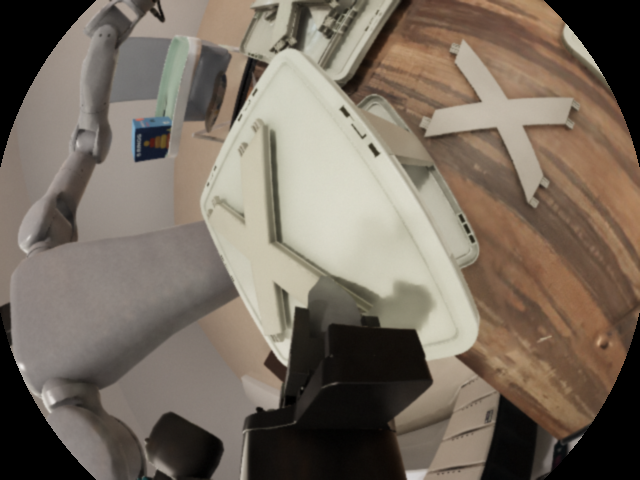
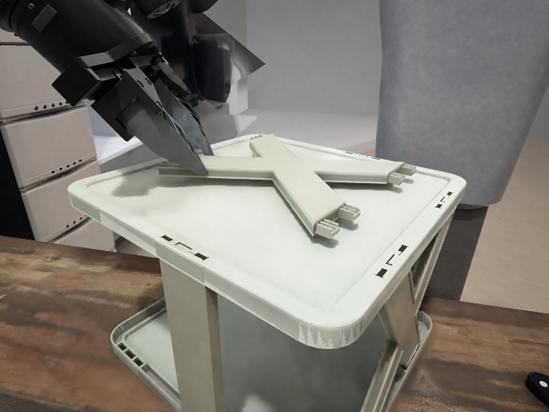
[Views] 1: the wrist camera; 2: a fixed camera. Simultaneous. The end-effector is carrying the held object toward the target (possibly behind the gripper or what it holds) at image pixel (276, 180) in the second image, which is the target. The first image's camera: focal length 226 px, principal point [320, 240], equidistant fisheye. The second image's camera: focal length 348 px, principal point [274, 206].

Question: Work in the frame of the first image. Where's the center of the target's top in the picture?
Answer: [277, 248]
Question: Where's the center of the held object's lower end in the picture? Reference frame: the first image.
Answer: [266, 250]
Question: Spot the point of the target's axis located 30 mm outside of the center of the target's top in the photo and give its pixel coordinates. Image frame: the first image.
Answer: [249, 259]
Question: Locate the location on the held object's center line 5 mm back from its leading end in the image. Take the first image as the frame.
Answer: [262, 252]
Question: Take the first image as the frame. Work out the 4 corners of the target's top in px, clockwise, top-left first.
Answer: [285, 39], [486, 348], [283, 368], [197, 204]
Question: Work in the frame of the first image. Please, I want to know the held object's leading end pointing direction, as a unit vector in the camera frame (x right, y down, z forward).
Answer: [0.62, -0.26, 0.74]
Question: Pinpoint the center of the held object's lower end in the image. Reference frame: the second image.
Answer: [286, 173]
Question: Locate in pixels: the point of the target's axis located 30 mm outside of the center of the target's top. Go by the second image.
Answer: [276, 146]
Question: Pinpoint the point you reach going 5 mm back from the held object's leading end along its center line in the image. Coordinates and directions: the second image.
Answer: [286, 168]
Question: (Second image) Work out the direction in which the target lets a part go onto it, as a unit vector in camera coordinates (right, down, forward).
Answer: [-0.02, 0.90, 0.43]
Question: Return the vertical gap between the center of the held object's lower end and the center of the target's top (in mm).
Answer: 4.8 mm
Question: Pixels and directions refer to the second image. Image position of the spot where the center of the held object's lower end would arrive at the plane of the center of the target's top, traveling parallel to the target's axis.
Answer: [286, 178]
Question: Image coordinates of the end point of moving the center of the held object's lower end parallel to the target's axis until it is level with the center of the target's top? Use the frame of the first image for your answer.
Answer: [270, 248]
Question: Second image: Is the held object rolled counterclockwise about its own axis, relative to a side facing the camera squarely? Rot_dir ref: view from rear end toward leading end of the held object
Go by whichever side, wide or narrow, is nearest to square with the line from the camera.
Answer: No
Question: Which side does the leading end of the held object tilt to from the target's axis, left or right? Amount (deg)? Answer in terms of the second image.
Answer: 0°
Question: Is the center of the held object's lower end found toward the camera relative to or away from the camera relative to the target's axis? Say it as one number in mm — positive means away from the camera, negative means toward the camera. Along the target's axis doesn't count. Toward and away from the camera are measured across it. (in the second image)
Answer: 5.2
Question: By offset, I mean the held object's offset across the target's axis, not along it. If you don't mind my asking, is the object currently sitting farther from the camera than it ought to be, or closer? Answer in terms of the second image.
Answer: farther
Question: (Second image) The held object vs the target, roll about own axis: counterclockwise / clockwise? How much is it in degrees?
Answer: 0°
